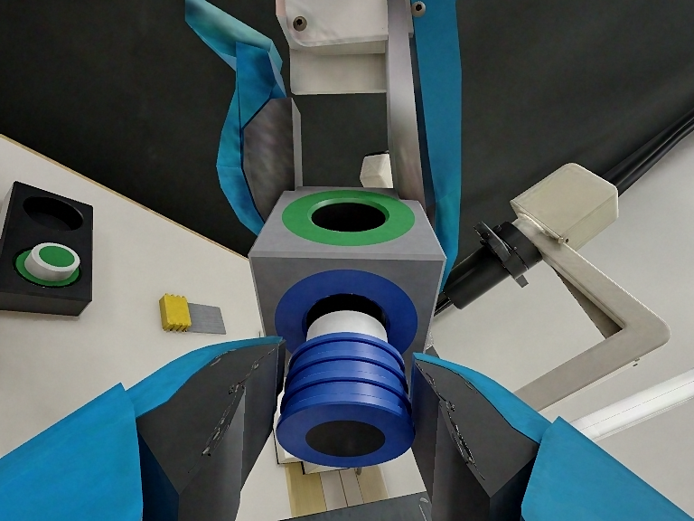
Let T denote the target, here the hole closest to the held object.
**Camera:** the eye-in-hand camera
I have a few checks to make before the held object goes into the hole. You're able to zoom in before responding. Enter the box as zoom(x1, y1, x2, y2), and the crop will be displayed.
zoom(210, 230, 470, 490)
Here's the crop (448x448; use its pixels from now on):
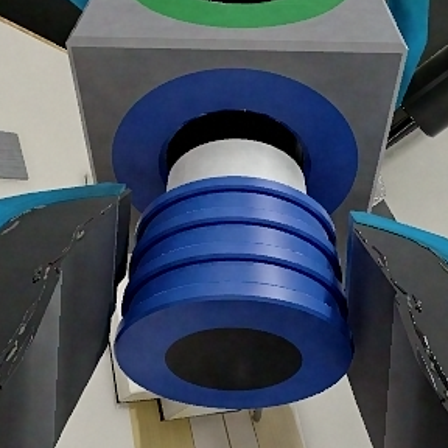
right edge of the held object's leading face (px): (304, 185)
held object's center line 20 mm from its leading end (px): (235, 262)
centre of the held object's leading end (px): (236, 184)
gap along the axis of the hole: 0.0027 m
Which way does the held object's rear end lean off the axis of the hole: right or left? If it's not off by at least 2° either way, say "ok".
ok
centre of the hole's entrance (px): (234, 168)
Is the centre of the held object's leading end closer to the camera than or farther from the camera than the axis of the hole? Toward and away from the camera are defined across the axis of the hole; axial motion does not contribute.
farther
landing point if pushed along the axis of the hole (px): (236, 176)
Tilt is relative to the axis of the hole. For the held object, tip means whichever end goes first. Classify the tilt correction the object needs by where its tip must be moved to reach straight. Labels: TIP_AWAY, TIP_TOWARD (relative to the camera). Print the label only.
TIP_AWAY
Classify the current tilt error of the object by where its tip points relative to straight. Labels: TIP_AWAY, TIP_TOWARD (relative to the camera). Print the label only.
TIP_TOWARD
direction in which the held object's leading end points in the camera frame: [0.01, -0.59, 0.81]
